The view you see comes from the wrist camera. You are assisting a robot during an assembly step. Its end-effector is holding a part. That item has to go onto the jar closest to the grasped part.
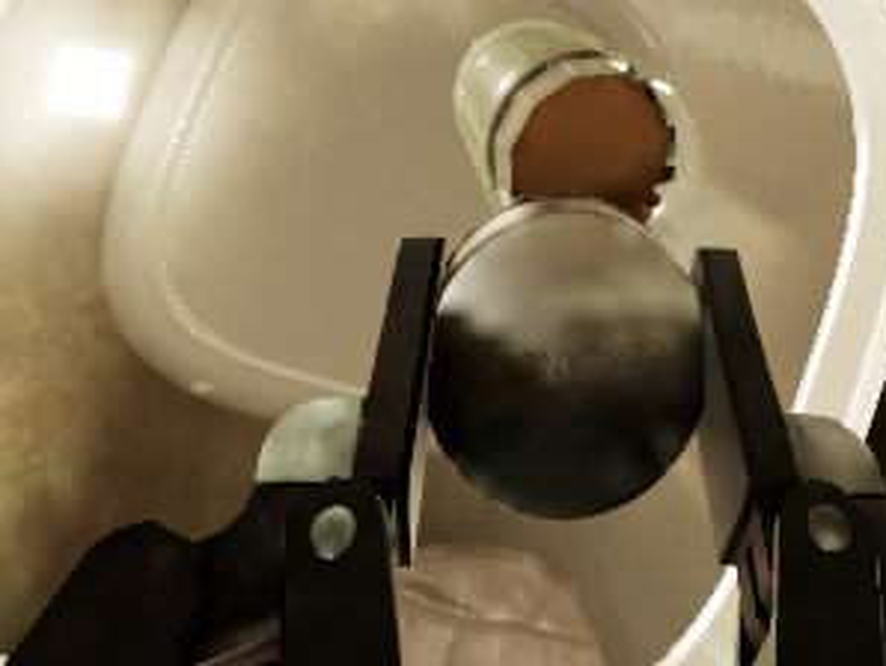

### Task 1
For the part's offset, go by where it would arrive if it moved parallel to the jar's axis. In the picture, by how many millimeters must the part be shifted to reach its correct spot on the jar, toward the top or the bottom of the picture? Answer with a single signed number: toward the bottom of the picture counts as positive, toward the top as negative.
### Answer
-24.6 mm

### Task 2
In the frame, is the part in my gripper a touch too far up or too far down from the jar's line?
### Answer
down

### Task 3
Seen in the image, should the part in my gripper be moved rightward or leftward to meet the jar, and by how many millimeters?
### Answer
Rightward, 9.8 mm

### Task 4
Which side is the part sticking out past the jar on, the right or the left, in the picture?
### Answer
left

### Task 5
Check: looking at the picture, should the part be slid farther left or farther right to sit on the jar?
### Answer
Farther right

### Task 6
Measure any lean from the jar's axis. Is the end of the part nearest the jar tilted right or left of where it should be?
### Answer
right

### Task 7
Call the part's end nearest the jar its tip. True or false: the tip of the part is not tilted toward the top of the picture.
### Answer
True

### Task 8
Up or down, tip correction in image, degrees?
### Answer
Up 10°
